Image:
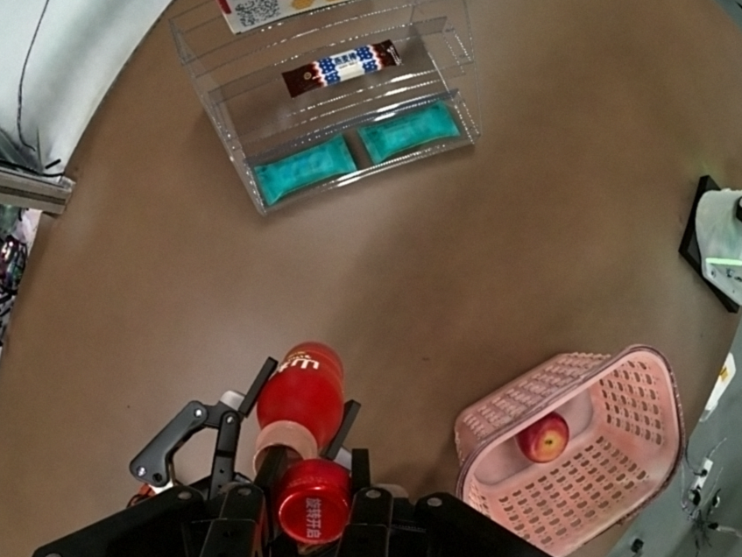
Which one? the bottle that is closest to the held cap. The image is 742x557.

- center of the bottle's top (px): [280, 467]
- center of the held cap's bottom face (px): [316, 488]
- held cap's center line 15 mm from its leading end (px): [314, 511]
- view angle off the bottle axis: 29°
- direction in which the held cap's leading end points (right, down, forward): [0.03, -0.18, 0.98]
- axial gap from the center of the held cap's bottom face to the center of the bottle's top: 12.7 mm
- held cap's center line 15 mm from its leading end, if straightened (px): [313, 509]
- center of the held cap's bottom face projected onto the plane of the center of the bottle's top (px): [319, 473]
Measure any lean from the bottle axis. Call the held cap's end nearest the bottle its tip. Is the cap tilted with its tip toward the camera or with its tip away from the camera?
It's tilted 3° with its tip toward the camera.
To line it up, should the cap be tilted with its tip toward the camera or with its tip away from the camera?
Tilt it 3° with its tip away from the camera.
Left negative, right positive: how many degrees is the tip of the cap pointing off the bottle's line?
-2°
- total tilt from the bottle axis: 3°
